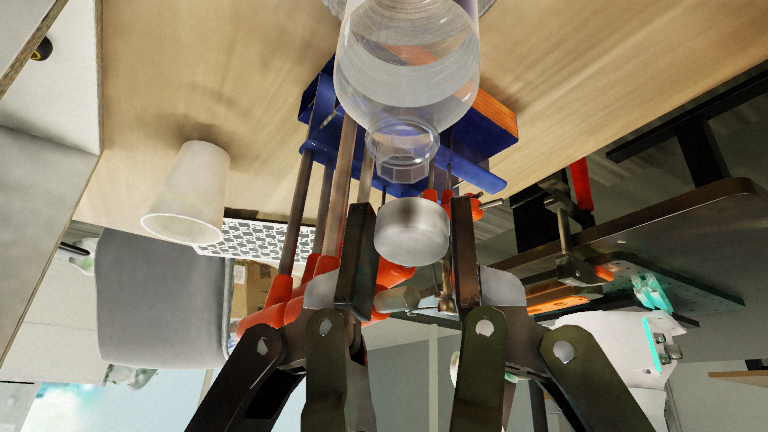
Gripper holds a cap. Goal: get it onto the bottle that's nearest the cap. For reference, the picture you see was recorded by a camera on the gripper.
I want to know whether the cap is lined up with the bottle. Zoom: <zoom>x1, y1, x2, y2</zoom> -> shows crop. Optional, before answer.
<zoom>330, 90, 510, 270</zoom>
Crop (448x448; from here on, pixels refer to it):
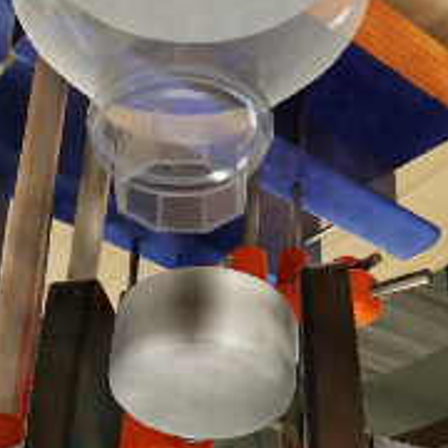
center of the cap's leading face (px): (205, 326)
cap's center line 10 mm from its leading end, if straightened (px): (203, 390)
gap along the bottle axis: 22 mm
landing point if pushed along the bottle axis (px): (208, 197)

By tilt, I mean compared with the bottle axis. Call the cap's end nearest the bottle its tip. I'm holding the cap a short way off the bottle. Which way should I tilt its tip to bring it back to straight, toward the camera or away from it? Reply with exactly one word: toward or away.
toward

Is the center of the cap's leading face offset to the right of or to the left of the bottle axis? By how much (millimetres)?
4 mm right

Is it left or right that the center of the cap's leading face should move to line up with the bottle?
left

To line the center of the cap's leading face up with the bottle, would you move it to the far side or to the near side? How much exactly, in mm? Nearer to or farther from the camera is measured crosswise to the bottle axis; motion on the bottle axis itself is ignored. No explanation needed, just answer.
0 mm
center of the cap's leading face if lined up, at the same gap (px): (176, 326)
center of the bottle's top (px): (181, 198)
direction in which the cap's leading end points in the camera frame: [0.10, -0.79, 0.60]
